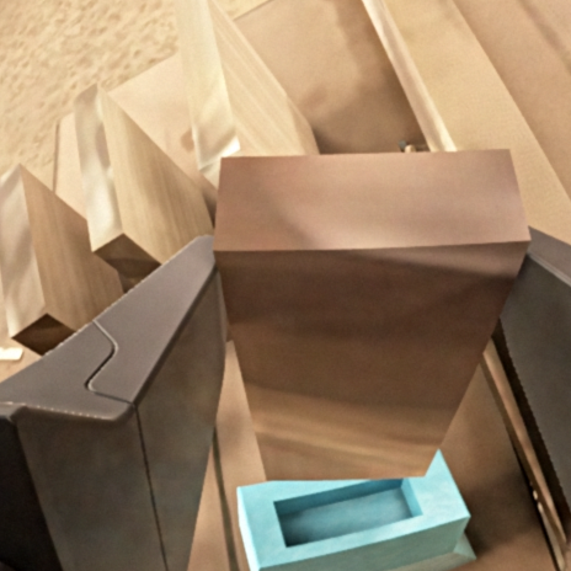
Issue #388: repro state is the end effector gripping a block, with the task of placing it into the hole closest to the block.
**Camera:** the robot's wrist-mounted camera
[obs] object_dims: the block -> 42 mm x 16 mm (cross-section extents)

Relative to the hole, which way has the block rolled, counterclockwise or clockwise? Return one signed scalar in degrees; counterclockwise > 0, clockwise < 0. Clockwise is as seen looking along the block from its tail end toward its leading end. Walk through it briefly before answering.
Across its leading end, its midline runs from (267,453) to (422,449)
Matched to the hole, that would run from (269,471) to (419,431)
So it's rolled about 15° clockwise
Final answer: -15
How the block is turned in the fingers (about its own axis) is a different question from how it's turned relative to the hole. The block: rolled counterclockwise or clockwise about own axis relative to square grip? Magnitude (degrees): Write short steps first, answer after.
Across its leading end, its midline runs from (267,453) to (422,449)
Square in the fingers, that would run from (267,456) to (422,446)
So it's rolled about 2° clockwise
Final answer: Clockwise, 2 deg
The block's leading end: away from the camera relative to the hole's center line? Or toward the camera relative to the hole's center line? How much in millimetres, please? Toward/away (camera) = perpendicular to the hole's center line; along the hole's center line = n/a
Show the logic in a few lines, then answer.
Leading end at (345,452), hole at (348,509)
Gap along the axis ≈ 33.3 mm
Pushed straight in, it lands at (336,507)
Its miss has a component of 0.7 px away from the camera
Scale that way ≈ 2.78 px/mm
Offset = 0.7 / 2.78 = 0.3 mm
Final answer: Away, 0.3 mm
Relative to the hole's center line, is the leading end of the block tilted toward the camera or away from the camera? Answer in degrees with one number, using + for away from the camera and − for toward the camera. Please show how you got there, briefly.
If it were straight, the block would be seen about 32° from end-on
It's seen about 17° from end-on
Its tail end leans 32 - 17 = 15° toward the camera, so its leading end points away from the camera
Final answer: 15
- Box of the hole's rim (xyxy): [272, 471, 423, 548]
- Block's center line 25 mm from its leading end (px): (348,424)
